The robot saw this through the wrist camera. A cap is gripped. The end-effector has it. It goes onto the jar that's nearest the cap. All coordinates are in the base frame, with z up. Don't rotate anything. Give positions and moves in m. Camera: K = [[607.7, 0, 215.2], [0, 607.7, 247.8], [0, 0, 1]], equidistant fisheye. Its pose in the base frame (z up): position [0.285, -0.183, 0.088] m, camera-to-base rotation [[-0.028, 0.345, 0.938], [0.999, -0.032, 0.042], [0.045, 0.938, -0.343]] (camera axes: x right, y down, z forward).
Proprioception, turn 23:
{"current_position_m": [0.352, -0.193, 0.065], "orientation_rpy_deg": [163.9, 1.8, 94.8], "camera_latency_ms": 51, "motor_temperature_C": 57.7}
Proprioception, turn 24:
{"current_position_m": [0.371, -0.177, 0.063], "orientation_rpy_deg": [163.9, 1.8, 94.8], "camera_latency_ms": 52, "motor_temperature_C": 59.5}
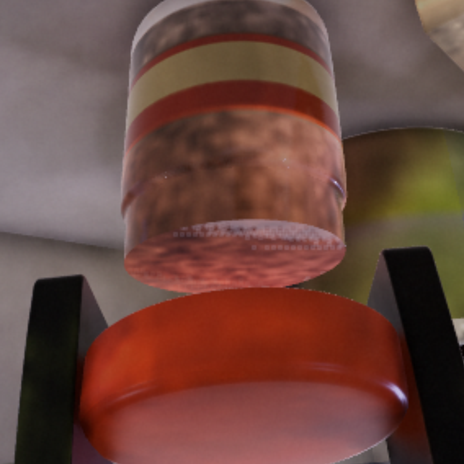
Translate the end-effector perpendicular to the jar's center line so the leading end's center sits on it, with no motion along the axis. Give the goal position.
[0.391, -0.176, 0.063]
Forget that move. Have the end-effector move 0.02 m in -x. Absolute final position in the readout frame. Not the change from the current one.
[0.351, -0.177, 0.063]
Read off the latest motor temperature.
59.5 C
